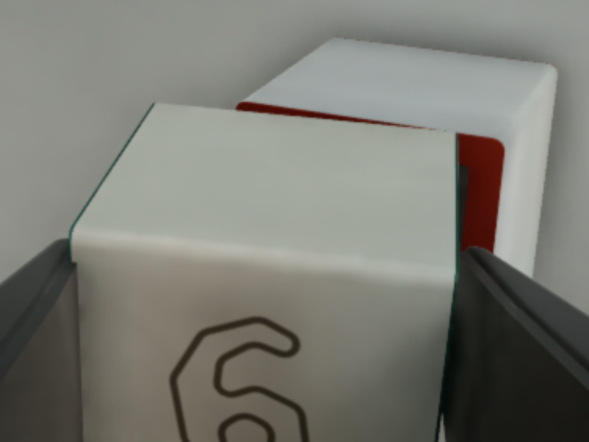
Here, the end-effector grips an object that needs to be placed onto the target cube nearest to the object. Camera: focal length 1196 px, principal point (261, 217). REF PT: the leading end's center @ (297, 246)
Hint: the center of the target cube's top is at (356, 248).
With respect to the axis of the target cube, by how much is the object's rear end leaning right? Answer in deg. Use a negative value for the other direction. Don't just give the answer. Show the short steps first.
Leading end at (297, 246)
30 mm back along its center line: (252, 413)
If it were straight, that would be at (167, 381)
The difference has a component of 81.5 px right
At about 11.32 px/mm, that's 81.5 / 11.32 = 7.2 mm
Its rear end leans asin(7.2 / 30) = 14° that way, so its leading end points left
Final answer: 14
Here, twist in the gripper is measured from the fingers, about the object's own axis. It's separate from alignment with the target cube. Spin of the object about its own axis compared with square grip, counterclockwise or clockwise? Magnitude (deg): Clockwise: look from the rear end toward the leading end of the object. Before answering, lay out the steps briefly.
Across its leading end, its midline runs from (155, 231) to (443, 261)
Square in the fingers, that would run from (155, 231) to (444, 261)
So it's rolled about 0°
Final answer: 0°
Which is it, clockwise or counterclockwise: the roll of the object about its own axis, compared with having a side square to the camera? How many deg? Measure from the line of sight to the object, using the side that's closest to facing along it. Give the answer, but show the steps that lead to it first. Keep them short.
Across its leading end, its midline runs from (155, 231) to (443, 261)
Square to the camera, that would run from (157, 208) to (438, 284)
So it's rolled about 10° counterclockwise
Final answer: 10° counterclockwise
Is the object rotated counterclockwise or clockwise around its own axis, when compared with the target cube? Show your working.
Across its leading end, its midline runs from (155, 231) to (443, 261)
Matched to the target cube, that would run from (155, 235) to (444, 257)
So it's rolled about 2° clockwise
Final answer: clockwise
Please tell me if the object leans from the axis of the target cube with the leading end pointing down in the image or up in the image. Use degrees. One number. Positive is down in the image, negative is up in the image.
-3
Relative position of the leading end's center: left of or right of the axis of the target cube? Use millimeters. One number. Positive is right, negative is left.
-4.0
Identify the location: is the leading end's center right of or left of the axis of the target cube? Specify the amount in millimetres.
4.0 mm left
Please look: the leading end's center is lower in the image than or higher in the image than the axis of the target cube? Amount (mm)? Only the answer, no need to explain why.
2.7 mm higher
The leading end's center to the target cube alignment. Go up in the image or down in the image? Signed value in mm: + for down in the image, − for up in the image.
2.7
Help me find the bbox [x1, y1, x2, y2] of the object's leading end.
[155, 98, 460, 383]
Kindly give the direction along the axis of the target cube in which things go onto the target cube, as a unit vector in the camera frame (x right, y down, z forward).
[0.38, -0.35, 0.85]
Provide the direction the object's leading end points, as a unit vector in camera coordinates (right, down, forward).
[0.15, -0.43, 0.89]
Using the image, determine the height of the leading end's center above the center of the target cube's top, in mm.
7.6
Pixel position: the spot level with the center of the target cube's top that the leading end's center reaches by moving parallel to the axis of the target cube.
(322, 220)
